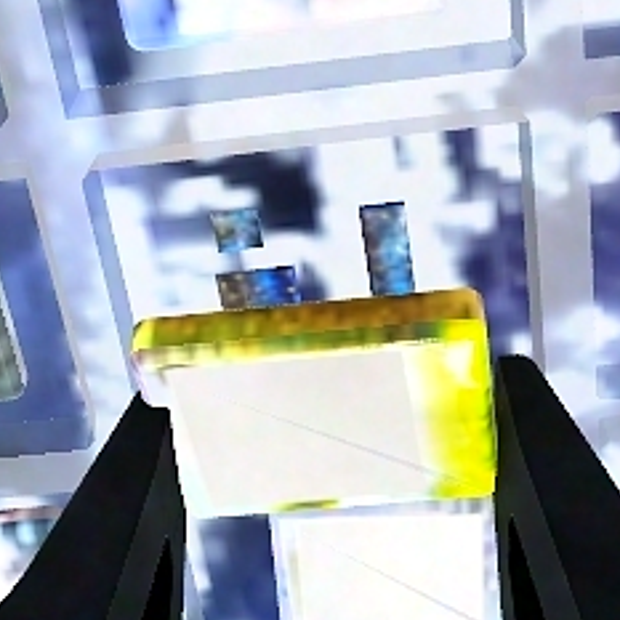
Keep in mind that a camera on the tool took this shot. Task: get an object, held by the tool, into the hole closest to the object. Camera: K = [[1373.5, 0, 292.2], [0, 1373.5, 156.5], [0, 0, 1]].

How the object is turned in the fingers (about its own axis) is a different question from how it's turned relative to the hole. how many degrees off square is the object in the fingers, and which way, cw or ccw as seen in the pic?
7° ccw

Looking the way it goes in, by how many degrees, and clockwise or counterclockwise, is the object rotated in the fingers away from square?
It's rotated 7° counterclockwise away from square.

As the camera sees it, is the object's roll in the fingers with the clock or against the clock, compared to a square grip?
against the clock

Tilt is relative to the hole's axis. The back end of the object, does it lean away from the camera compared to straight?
Yes

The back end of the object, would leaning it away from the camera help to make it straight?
No
